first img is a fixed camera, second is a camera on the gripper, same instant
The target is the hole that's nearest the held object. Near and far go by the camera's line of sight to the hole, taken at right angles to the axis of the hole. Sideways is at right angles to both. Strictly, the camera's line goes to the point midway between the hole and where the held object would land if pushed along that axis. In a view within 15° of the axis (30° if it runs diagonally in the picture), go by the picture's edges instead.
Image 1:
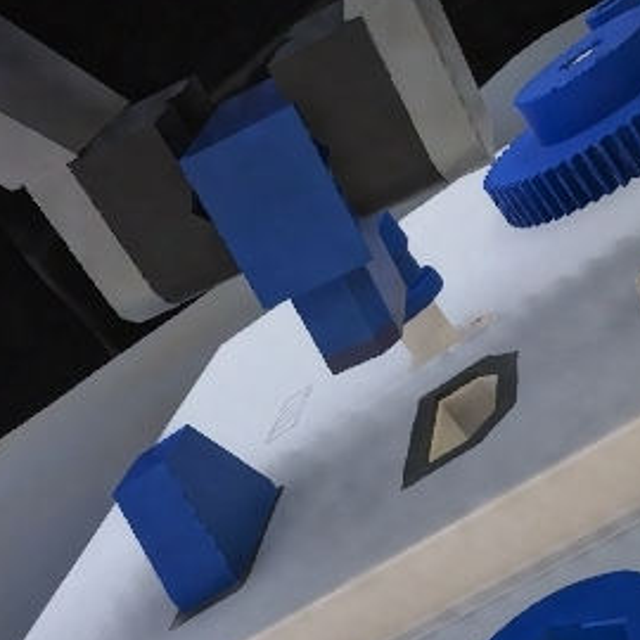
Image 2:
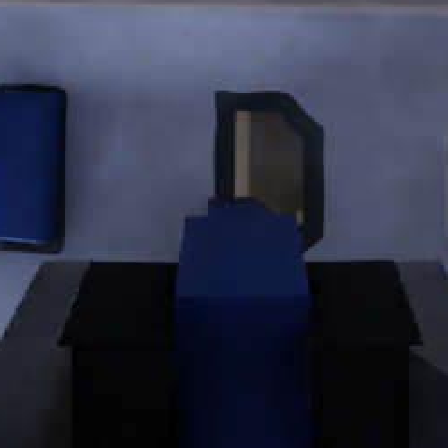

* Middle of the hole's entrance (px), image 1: (462, 408)
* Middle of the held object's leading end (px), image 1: (372, 326)
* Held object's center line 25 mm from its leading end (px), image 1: (259, 120)
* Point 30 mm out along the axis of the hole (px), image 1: (306, 208)
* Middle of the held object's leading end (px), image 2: (243, 265)
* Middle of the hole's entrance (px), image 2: (268, 178)
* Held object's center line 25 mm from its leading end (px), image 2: (242, 401)
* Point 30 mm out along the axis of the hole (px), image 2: (220, 257)
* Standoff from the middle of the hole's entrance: 16 mm
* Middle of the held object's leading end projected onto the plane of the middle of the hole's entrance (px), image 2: (265, 221)
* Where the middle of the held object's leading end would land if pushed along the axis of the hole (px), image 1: (456, 433)
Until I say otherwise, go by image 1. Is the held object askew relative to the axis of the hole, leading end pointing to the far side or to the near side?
Far side
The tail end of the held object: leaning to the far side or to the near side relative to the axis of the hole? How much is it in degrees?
Near side, 9°
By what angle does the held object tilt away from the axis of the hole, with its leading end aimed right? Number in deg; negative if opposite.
-9
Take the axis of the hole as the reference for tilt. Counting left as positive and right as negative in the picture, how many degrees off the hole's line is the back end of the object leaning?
-9°
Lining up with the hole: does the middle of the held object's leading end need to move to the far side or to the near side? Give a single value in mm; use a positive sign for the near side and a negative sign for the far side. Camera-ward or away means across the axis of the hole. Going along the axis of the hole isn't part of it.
-5
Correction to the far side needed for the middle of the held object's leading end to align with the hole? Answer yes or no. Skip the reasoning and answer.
Yes
